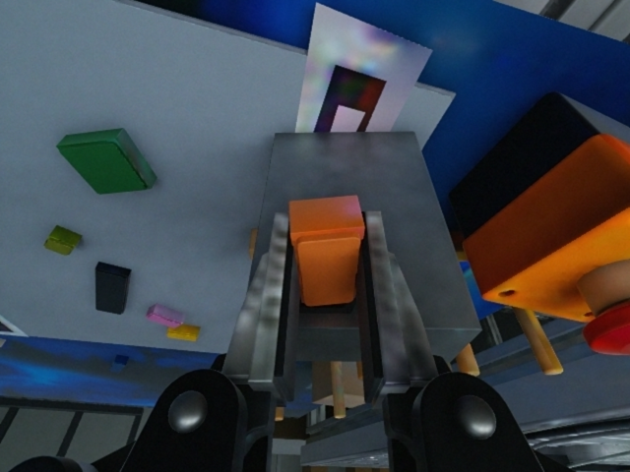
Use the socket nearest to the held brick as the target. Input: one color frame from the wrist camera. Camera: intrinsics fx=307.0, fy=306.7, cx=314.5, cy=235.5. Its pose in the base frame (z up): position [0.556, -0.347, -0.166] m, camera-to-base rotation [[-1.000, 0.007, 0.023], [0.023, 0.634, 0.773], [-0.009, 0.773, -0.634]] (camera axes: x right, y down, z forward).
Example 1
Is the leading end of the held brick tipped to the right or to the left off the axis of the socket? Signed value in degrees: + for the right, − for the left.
+1
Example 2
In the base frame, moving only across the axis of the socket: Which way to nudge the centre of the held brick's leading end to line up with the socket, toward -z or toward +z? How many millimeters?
-z, 4.2 mm
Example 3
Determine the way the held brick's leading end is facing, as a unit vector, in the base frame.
[-0.02, 1.00, -0.01]
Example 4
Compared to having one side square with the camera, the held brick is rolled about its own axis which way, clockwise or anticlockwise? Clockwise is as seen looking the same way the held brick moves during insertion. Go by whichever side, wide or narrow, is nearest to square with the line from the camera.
Anticlockwise
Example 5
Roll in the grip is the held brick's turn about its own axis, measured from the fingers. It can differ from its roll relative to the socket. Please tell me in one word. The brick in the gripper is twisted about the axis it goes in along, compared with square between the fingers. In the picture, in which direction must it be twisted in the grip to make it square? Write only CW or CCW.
CW
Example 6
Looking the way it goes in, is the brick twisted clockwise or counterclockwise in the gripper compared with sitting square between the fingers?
It's twisted counterclockwise in the gripper.
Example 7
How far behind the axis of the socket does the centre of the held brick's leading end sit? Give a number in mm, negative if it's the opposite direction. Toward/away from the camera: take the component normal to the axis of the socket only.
-4.3
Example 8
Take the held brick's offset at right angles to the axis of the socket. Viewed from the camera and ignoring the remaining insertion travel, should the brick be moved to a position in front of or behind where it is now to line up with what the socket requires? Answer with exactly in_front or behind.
behind
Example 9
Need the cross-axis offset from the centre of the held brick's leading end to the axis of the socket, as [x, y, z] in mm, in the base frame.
[3.8, 0.0, -4.2]
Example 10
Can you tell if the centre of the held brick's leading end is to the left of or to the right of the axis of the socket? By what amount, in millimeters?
Right, 3.7 mm
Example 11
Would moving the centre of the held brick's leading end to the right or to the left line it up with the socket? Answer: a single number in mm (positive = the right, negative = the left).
-3.7
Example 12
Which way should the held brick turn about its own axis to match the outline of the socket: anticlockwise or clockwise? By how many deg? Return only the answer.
Clockwise, 6°
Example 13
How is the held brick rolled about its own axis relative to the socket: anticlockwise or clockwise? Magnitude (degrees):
Anticlockwise, 6°
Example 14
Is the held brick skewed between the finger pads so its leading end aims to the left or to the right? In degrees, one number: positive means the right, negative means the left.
0
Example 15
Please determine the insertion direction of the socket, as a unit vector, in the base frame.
[0.00, 1.00, 0.00]
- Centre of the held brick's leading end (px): (327, 288)
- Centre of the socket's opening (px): (314, 283)
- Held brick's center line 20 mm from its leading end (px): (326, 248)
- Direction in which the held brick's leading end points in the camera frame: [0.04, 0.63, 0.78]
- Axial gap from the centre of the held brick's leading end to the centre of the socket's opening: 4.1 mm
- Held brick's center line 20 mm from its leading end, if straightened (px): (327, 248)
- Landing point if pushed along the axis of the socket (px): (327, 295)
